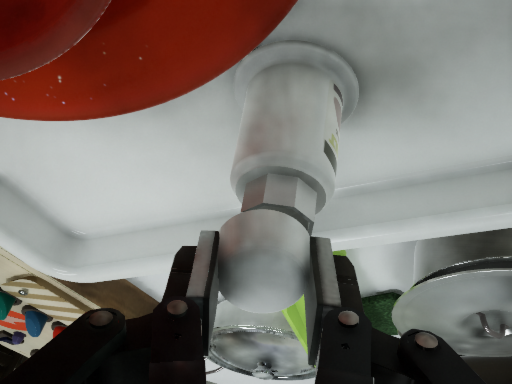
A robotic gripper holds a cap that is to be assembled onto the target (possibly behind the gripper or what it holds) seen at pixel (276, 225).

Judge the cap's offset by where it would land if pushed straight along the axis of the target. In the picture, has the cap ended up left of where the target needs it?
Yes
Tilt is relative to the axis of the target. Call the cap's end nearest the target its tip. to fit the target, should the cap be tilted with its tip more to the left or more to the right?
right
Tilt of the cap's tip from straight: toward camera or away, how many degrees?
Away, 19°
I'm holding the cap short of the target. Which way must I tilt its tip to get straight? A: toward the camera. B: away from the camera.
A
